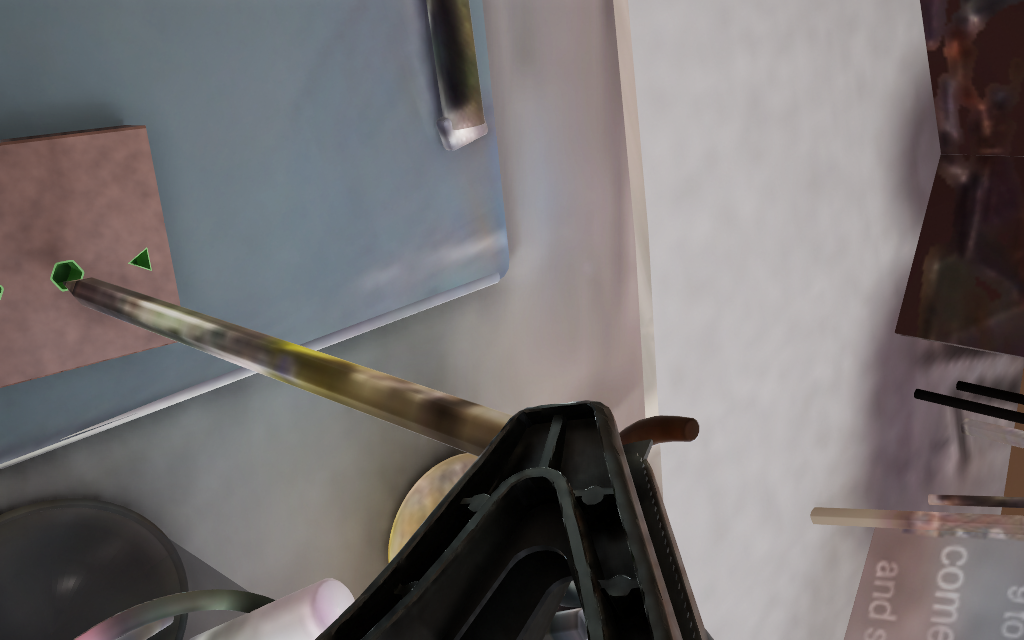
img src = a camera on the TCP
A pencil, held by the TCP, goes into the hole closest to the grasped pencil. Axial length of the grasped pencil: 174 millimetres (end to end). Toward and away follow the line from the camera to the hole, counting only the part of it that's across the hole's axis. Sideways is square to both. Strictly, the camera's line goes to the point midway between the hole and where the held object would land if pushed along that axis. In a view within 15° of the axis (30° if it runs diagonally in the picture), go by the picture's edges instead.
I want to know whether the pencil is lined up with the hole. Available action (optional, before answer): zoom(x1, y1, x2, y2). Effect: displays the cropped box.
zoom(20, 210, 130, 320)
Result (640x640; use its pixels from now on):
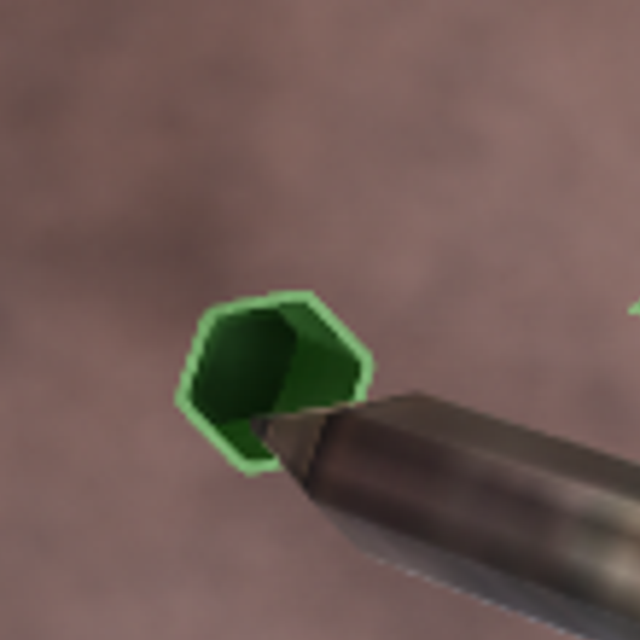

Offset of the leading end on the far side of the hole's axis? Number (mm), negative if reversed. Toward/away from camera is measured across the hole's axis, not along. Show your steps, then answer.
Leading end at (253, 424), hole at (276, 381)
Gap along the axis ≈ 5.2 mm
Pushed straight in, it lands at (223, 408)
Its miss has a component of 31.4 px nearer to the camera
Scale that way ≈ 23.25 px/mm
Offset = 31.4 / 23.25 = 1.4 mm
So: -1.4

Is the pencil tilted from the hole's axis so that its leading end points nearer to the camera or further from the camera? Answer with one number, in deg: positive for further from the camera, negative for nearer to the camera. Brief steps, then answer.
If it were straight, the pencil would be seen about 16° from end-on
It's seen about 23° from end-on
Its rear end leans 23 - 16 = 7° further from the camera, so its leading end points nearer to the camera
So: -7
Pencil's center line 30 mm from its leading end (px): (549, 529)
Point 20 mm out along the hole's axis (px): (399, 441)
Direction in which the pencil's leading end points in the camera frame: [-0.72, -0.17, 0.67]
